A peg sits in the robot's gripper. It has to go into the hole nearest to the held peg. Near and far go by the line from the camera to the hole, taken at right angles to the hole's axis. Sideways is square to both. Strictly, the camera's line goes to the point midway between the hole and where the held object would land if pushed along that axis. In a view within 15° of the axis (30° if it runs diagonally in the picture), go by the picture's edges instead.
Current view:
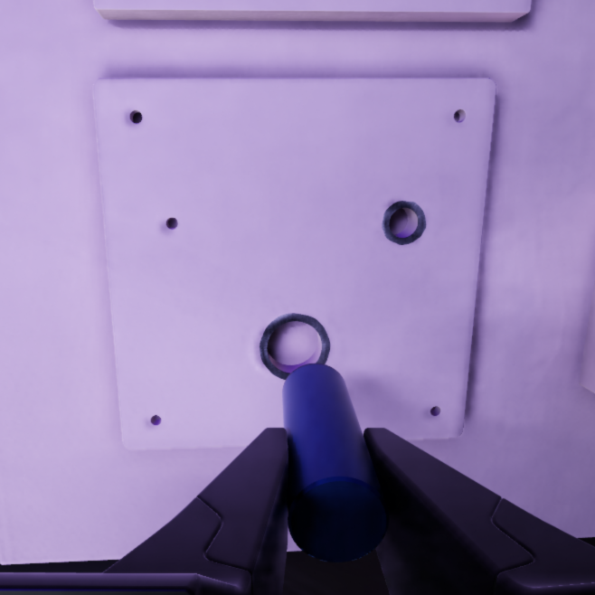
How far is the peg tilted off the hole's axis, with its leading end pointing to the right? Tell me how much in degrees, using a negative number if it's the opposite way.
5
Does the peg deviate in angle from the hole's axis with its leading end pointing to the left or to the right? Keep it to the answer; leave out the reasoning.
Right
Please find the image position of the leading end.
x=314, y=392
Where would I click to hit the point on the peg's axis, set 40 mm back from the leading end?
x=332, y=487
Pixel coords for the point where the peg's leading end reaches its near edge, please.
x=303, y=364
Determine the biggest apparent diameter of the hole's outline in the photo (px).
55 px
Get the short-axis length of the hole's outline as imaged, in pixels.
52 px
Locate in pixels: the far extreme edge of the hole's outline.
x=304, y=372
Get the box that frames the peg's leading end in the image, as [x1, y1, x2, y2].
[282, 362, 346, 421]
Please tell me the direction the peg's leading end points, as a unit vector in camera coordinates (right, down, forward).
[0.02, -0.28, 0.96]
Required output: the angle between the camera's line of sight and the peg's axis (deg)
24°
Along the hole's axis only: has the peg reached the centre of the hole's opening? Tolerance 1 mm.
No
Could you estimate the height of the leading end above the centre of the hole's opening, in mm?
35.2 mm
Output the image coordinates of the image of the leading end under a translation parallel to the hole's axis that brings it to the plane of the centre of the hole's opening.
x=296, y=348
